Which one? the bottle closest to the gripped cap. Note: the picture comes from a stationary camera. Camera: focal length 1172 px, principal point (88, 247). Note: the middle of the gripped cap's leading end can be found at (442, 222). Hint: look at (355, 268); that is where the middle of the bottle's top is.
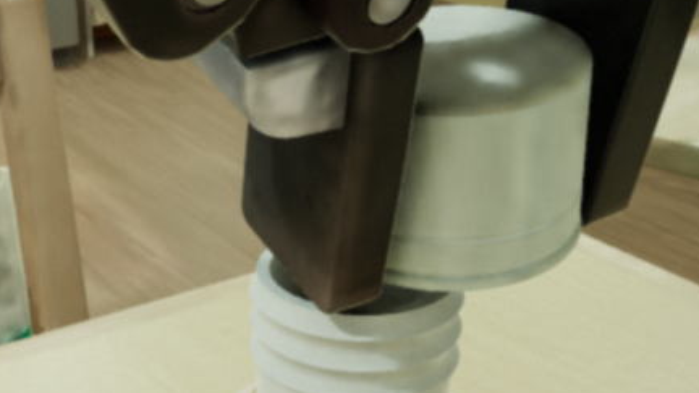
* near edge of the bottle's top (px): (349, 315)
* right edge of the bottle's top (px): (459, 274)
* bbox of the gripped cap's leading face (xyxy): [312, 163, 579, 293]
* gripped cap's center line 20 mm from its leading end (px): (448, 75)
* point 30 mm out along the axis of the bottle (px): (364, 36)
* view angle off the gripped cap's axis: 60°
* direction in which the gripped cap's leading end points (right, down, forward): [0.12, 0.85, 0.51]
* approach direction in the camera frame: [0.06, 0.90, 0.42]
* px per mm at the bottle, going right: 8.1
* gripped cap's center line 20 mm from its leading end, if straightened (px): (453, 69)
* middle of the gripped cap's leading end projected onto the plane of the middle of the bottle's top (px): (439, 257)

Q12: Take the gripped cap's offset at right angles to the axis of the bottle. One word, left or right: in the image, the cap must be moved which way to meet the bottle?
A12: left

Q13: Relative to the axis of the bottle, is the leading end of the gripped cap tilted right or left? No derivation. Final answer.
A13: right

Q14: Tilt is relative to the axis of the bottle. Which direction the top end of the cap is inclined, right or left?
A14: It is inclined to the left.

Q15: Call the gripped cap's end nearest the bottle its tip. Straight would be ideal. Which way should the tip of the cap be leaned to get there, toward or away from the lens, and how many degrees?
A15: Toward the lens, 6°

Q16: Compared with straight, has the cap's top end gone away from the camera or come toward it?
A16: Toward

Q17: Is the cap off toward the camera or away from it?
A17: away

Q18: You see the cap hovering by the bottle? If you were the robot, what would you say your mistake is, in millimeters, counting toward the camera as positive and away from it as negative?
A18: -4.4 mm
